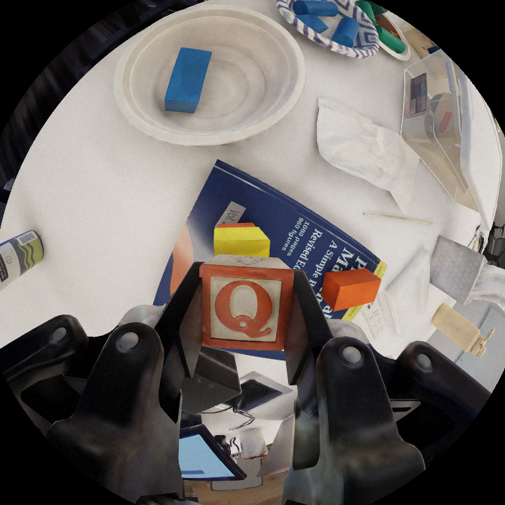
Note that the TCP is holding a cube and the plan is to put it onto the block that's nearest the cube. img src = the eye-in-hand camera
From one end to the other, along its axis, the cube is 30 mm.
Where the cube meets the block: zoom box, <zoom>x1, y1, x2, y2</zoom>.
<zoom>160, 210, 330, 380</zoom>
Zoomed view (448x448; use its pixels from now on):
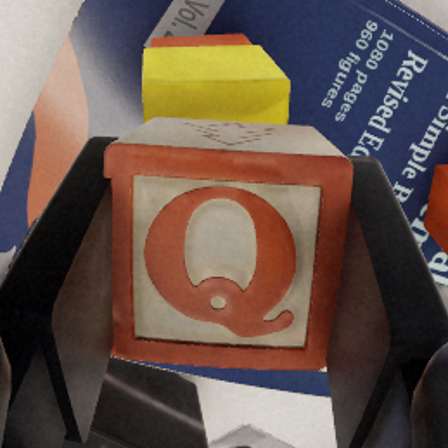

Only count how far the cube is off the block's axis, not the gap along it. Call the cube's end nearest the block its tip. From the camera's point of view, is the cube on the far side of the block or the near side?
The far side

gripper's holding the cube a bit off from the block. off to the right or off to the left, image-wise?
to the left

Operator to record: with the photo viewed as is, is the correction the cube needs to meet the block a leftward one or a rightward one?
Rightward

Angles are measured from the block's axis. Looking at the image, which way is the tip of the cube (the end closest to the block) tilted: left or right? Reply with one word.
right

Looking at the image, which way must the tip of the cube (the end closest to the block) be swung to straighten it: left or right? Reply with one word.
left

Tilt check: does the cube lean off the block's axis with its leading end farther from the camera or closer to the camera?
farther

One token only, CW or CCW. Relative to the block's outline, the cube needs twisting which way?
CCW

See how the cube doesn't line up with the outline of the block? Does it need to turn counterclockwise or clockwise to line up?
counterclockwise
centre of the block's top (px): (217, 152)
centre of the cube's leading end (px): (229, 203)
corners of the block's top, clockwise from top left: (141, 84), (291, 79), (283, 210), (149, 220)
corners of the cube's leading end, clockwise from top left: (149, 115), (318, 125), (304, 281), (146, 272)
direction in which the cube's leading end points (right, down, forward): [-0.01, -0.09, 1.00]
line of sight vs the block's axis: 27°
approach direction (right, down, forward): [-0.19, -0.36, 0.92]
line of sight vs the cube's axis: 16°
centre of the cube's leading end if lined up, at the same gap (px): (229, 191)
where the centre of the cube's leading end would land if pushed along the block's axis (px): (216, 163)
